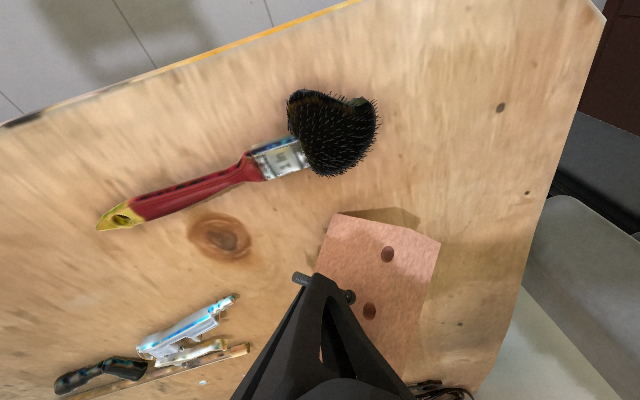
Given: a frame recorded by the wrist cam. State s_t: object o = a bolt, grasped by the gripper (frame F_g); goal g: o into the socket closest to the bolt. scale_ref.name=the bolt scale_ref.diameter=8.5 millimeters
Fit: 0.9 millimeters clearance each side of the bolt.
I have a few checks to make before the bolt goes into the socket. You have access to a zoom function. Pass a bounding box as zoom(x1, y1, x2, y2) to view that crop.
zoom(320, 240, 420, 340)
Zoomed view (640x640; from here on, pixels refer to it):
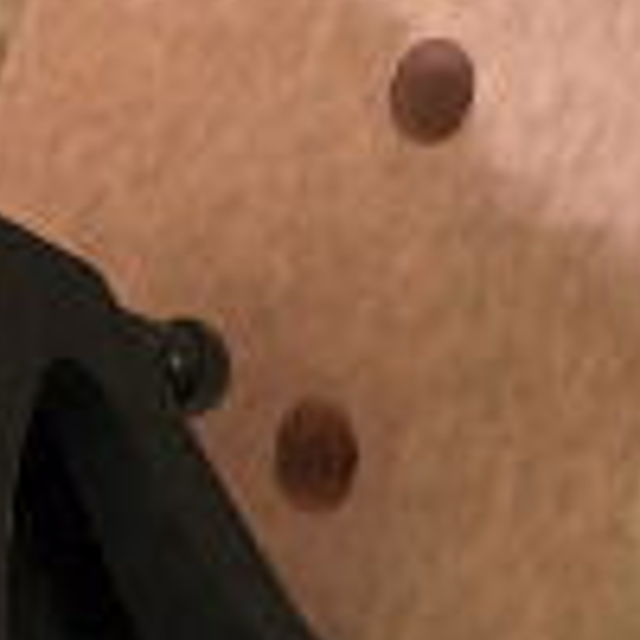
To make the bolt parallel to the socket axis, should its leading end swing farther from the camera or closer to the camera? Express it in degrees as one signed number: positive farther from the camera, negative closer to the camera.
2
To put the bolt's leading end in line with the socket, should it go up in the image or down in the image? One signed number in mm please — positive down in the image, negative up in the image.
4.8
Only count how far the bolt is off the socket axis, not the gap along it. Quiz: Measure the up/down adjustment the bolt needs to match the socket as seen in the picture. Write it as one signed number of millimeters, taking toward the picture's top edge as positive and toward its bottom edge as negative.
-4.8 mm
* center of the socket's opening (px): (314, 456)
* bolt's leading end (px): (207, 376)
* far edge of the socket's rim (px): (274, 446)
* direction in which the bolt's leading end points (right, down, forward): [0.78, 0.44, 0.45]
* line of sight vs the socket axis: 44°
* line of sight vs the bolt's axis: 49°
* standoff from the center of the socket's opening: 12.2 mm
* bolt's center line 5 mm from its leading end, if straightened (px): (166, 367)
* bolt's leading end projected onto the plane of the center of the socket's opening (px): (301, 397)
